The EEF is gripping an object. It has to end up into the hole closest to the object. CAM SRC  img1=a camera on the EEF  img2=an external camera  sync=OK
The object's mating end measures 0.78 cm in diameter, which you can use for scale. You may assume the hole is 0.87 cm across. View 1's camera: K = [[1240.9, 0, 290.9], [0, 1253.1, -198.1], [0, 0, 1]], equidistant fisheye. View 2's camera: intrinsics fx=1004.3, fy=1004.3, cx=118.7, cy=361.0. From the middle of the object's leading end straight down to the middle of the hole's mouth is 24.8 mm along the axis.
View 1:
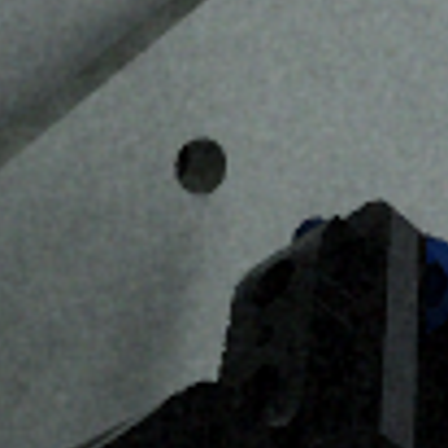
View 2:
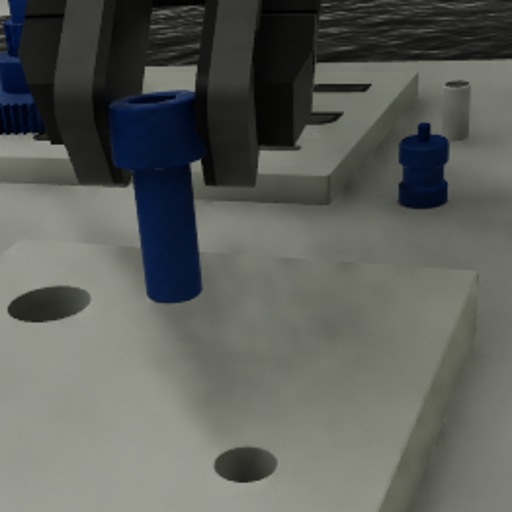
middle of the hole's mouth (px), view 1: (201,166)
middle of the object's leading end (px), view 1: (312,242)
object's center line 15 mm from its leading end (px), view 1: (373,266)
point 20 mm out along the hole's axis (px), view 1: (271,178)
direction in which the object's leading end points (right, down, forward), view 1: [-0.52, 0.08, 0.85]
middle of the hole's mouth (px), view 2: (245,463)
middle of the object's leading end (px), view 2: (174,294)
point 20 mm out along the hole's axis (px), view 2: (236,340)
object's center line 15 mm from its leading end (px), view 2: (163,188)
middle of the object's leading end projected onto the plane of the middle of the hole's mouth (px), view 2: (190,444)
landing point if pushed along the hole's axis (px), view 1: (223,221)

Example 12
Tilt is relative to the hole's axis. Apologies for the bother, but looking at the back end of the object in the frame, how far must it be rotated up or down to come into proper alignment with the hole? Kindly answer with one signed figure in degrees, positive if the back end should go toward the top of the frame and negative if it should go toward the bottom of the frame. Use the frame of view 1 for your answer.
+5.3°

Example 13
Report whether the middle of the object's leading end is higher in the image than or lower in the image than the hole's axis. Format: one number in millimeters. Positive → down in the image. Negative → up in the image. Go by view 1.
8

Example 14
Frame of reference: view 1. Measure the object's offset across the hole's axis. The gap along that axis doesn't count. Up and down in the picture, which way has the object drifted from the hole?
Down

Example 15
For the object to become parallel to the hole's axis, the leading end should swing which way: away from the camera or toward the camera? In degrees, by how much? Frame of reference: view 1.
toward, 1.1 degrees

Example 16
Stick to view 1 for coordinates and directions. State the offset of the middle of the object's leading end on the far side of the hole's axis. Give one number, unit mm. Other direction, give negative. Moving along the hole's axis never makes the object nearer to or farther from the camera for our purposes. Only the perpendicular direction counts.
6

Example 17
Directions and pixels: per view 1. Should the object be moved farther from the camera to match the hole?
No

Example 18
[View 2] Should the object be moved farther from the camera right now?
No

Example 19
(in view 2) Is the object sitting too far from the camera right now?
Yes
